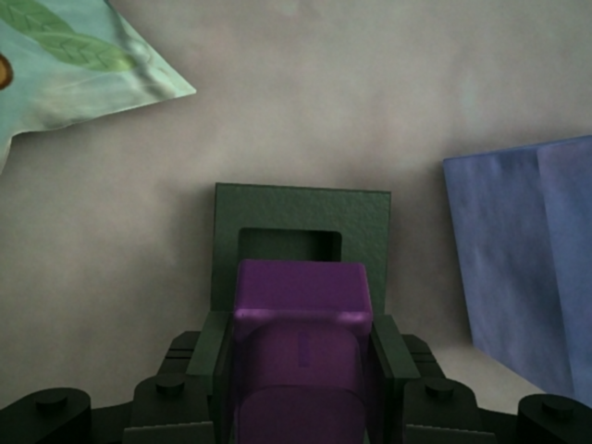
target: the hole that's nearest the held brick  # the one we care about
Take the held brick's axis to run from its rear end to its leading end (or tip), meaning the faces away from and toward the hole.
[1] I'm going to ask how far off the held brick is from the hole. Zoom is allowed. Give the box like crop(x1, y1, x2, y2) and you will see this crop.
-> crop(130, 124, 450, 444)
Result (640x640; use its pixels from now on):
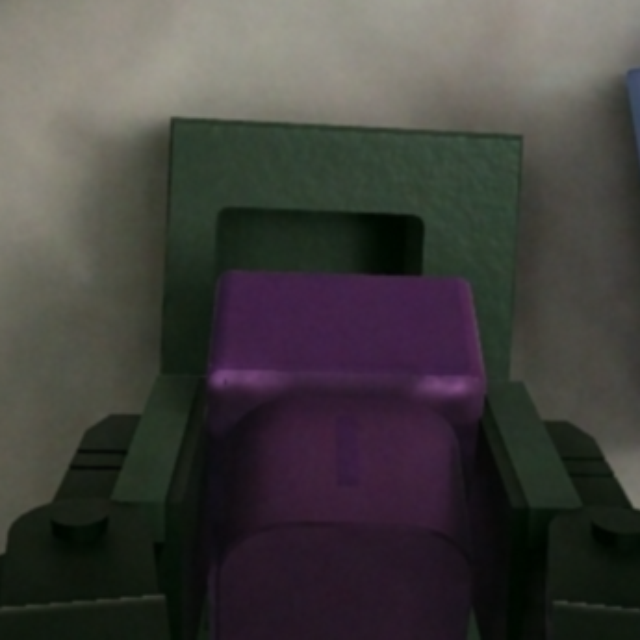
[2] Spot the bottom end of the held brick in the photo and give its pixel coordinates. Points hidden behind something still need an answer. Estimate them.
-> (333, 468)
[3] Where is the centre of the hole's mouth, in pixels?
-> (311, 423)
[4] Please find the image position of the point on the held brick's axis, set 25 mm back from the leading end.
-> (335, 624)
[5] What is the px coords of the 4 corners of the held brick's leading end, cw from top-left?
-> (217, 269), (472, 277), (427, 630), (218, 626)
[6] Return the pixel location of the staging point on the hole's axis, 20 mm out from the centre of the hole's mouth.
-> (325, 457)
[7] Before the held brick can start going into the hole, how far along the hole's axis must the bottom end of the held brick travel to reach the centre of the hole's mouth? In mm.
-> Unclear from nearly end-on: probably 10 to 31 mm. A look from the side would help.
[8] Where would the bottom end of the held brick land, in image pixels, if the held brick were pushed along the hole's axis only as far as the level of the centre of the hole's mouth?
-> (314, 424)
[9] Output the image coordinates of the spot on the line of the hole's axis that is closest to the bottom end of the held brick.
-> (329, 467)
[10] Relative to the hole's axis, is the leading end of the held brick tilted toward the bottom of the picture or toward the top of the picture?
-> up
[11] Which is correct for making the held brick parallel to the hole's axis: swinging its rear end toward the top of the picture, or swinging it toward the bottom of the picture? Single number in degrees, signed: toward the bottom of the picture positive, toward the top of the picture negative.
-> -29
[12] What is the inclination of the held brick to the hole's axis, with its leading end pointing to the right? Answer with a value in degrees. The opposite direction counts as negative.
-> 5
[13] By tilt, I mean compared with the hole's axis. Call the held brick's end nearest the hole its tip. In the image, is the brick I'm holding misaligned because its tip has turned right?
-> Yes
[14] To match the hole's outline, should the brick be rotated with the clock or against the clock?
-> with
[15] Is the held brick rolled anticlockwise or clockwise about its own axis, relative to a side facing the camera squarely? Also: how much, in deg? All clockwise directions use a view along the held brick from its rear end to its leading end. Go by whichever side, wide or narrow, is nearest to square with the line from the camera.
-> clockwise, 3 degrees
